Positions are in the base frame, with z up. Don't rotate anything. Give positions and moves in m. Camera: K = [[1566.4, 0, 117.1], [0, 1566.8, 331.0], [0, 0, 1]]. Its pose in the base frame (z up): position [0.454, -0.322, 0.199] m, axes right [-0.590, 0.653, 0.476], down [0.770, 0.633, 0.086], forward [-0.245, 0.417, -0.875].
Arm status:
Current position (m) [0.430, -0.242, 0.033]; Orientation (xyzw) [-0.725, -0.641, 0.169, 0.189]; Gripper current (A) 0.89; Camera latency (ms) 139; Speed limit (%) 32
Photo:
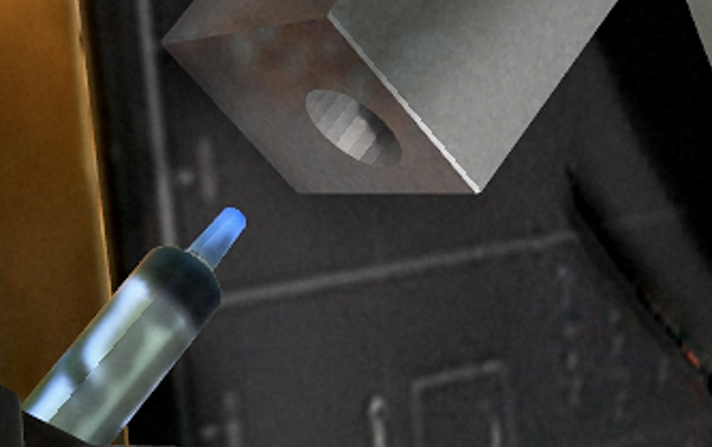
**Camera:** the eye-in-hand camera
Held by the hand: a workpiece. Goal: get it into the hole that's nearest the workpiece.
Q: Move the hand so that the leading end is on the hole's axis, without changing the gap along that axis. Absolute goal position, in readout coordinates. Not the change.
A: [0.430, -0.237, 0.035]
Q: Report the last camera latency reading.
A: 139 ms
